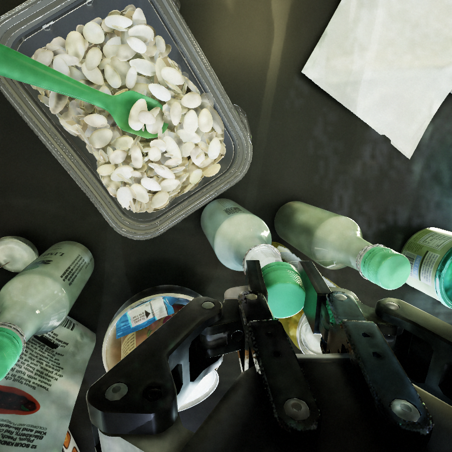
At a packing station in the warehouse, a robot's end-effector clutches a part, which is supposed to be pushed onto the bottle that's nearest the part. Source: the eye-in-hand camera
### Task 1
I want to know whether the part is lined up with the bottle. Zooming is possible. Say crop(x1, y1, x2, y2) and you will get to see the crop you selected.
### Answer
crop(220, 230, 320, 330)
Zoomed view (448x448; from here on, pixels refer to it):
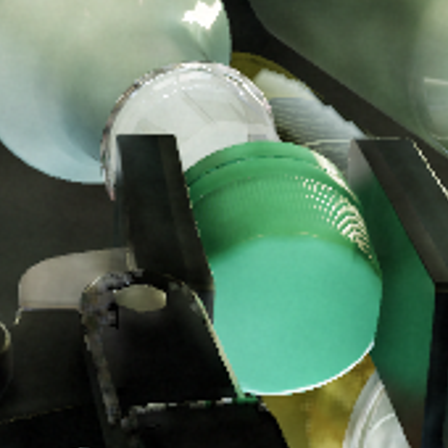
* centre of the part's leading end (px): (256, 221)
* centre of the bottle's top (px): (228, 192)
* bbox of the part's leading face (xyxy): [158, 140, 355, 297]
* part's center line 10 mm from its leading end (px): (269, 272)
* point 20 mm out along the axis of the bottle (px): (284, 253)
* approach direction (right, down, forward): [-0.20, -0.22, 0.95]
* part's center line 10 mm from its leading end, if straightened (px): (286, 253)
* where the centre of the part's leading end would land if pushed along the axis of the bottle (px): (228, 190)

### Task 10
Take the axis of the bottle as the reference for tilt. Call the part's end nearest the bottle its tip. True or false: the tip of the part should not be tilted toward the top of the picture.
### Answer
True

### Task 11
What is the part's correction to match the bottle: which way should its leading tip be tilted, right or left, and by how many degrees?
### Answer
Left, 10.9 degrees

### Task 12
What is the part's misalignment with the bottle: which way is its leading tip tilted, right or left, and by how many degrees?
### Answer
Right, 10.9 degrees
